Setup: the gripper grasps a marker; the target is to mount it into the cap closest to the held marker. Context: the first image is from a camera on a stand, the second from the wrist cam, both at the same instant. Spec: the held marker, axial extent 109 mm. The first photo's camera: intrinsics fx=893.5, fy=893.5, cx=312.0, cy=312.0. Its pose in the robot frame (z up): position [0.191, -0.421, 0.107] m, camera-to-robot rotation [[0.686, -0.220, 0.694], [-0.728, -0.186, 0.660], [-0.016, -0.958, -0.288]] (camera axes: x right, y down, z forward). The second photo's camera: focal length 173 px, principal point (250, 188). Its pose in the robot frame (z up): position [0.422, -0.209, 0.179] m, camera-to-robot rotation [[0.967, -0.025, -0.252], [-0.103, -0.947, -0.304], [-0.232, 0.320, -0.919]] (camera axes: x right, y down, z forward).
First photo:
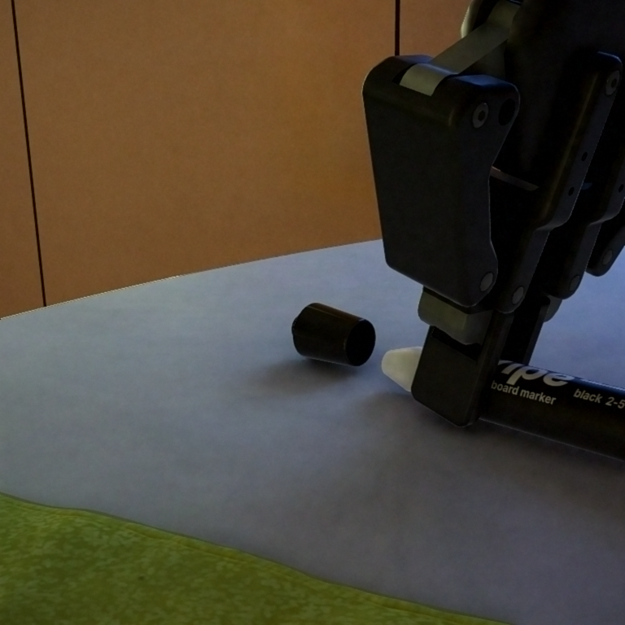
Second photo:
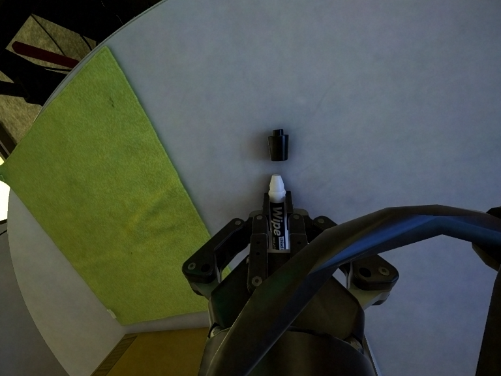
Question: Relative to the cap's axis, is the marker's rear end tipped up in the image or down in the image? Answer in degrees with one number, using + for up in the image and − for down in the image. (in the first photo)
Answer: +0.9

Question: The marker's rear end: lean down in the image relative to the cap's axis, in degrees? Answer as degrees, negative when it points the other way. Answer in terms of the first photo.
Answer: -0.9

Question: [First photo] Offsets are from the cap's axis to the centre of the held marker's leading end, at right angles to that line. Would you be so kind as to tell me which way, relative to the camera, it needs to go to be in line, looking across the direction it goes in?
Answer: Away from the camera

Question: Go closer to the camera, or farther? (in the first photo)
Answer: Farther.

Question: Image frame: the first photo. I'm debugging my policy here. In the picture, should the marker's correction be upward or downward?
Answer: Upward

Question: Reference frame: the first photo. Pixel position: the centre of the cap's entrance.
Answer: (360, 343)

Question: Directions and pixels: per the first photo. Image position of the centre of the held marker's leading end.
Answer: (389, 362)

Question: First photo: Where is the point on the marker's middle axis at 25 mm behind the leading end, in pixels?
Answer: (453, 379)

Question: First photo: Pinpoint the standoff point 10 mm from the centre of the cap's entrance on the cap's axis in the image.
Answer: (383, 349)

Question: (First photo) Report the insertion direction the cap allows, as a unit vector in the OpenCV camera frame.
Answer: [-0.73, -0.19, 0.66]

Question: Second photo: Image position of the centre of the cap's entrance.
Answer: (279, 159)

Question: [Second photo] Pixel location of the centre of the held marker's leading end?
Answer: (276, 175)

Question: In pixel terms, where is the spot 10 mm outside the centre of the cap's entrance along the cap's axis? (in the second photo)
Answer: (279, 169)

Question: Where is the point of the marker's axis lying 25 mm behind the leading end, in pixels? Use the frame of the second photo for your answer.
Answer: (277, 198)

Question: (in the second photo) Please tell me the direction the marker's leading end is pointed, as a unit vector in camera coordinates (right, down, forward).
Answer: [-0.09, -0.95, -0.29]

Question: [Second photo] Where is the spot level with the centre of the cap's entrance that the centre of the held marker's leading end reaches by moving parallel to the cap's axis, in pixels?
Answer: (275, 159)

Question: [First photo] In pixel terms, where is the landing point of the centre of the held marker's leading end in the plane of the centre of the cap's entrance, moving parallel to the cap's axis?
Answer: (352, 351)

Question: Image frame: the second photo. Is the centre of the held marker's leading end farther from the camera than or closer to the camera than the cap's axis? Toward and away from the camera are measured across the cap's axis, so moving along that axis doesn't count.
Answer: Farther

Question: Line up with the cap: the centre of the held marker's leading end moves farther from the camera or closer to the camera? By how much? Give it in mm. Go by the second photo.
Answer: 2.3 mm closer

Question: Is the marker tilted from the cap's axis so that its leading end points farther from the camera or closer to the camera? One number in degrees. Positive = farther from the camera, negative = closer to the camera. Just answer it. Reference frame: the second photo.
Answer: +1.1

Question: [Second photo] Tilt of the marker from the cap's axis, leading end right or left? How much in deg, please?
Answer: 0.5° right
